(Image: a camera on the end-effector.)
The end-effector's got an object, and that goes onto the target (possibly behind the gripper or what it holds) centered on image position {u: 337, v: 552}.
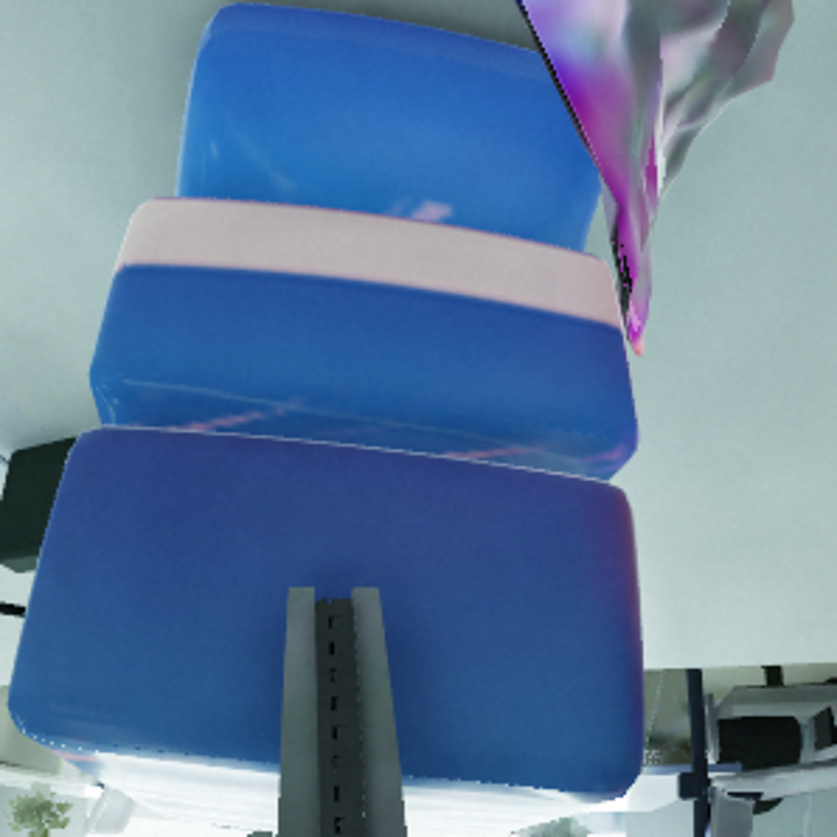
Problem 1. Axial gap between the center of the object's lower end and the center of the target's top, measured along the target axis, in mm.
10.6 mm
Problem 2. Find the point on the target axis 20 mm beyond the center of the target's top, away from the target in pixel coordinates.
[333, 627]
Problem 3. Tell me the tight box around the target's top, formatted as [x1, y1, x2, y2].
[109, 401, 624, 633]
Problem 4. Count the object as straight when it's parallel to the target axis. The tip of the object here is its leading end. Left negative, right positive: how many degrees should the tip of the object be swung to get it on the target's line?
-3°
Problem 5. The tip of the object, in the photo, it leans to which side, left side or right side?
right
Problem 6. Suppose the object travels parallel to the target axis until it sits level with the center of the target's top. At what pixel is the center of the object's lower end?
[339, 551]
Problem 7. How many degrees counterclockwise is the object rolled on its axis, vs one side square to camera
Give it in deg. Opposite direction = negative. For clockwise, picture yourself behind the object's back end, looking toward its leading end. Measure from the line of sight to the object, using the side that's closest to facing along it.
0
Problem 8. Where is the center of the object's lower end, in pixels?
[337, 590]
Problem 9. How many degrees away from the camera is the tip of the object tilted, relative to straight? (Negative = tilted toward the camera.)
4°
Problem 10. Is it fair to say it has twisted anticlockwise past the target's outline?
Yes
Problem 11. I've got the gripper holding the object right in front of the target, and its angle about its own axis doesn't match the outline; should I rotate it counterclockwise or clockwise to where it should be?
Rotate it 4° clockwise.
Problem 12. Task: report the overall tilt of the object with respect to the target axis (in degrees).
5
